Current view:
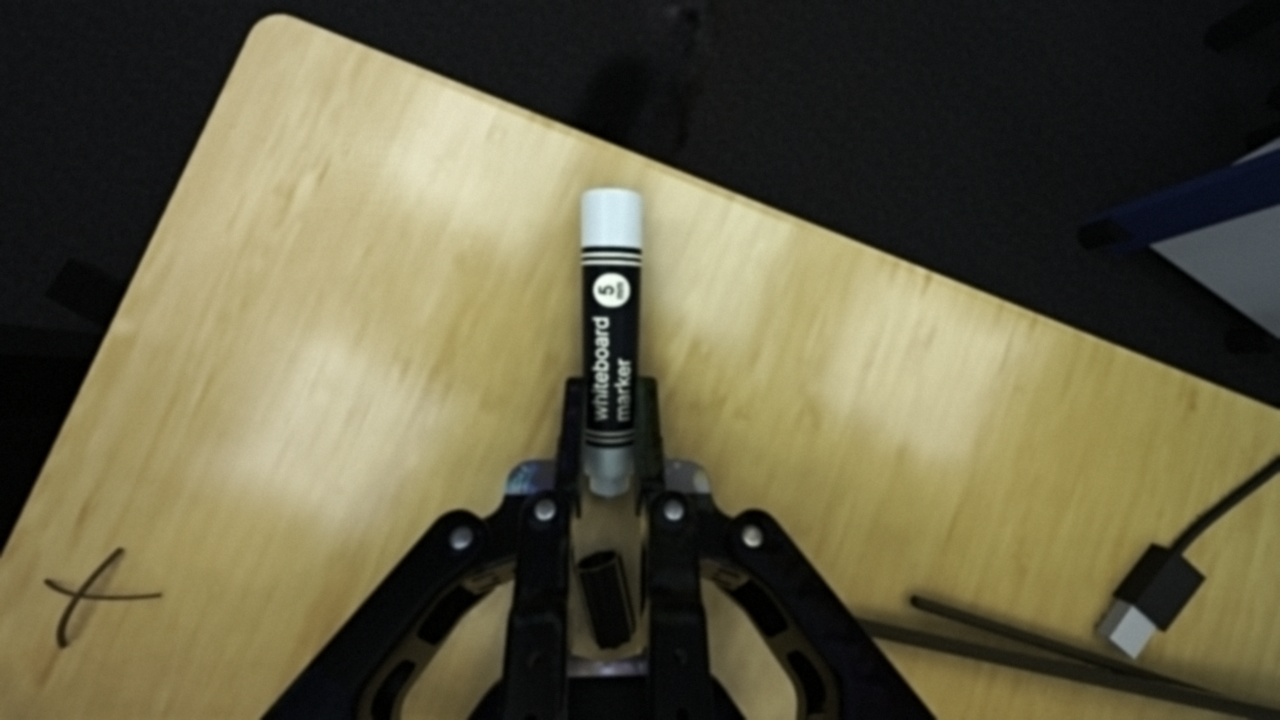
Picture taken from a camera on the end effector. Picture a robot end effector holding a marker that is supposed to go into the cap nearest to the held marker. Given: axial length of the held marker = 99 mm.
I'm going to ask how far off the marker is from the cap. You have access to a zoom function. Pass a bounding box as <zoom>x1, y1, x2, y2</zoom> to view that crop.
<zoom>500, 350, 780, 630</zoom>
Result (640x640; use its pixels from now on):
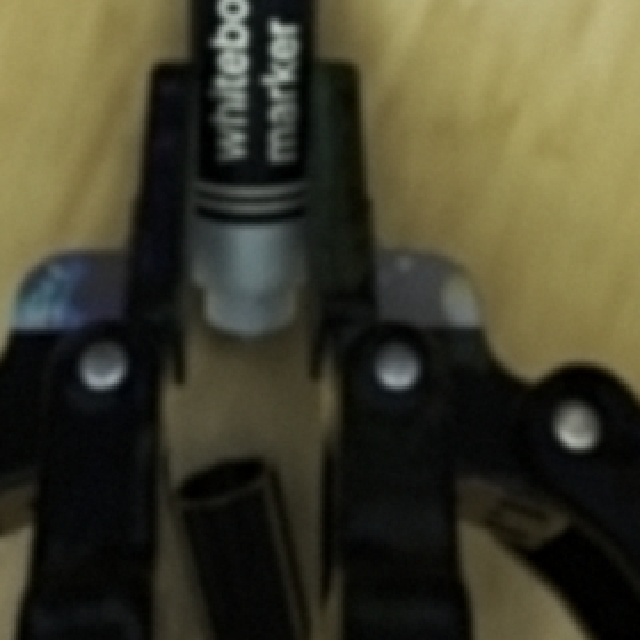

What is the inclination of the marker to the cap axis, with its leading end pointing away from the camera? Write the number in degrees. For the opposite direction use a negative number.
+13.5

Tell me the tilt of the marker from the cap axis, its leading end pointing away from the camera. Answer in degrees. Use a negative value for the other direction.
+13.5

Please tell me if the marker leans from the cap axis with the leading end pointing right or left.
Left

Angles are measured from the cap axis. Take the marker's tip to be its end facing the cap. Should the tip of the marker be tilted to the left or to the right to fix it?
The tip should be tilted to the right.

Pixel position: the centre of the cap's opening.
[221, 479]

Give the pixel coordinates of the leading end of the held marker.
[249, 340]

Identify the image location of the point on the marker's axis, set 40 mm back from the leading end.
[252, 76]

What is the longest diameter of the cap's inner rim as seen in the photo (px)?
93 px

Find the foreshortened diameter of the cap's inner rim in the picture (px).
33 px

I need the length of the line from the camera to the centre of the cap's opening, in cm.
16.4 cm

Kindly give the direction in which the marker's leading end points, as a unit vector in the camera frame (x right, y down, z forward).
[-0.02, 0.99, 0.15]

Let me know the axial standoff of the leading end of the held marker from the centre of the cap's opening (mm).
18.4 mm

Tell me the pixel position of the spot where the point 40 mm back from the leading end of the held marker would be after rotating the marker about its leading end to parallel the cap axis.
[185, 79]

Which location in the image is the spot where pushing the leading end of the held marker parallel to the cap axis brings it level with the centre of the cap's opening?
[279, 462]

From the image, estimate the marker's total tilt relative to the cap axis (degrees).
18.6°
